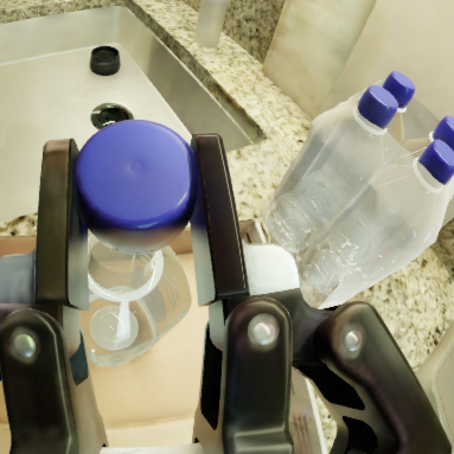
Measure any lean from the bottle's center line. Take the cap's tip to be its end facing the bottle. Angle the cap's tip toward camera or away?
toward
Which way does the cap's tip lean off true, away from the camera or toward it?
Away
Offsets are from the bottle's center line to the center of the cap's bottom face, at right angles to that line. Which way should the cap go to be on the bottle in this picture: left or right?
left
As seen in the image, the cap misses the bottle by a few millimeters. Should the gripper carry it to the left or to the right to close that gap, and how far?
To the left, 2.8 mm
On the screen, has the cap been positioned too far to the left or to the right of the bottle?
It has been positioned too far to the right.
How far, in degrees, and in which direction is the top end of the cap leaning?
4° to the left
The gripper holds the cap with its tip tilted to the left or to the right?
The tip is tilted to the right.
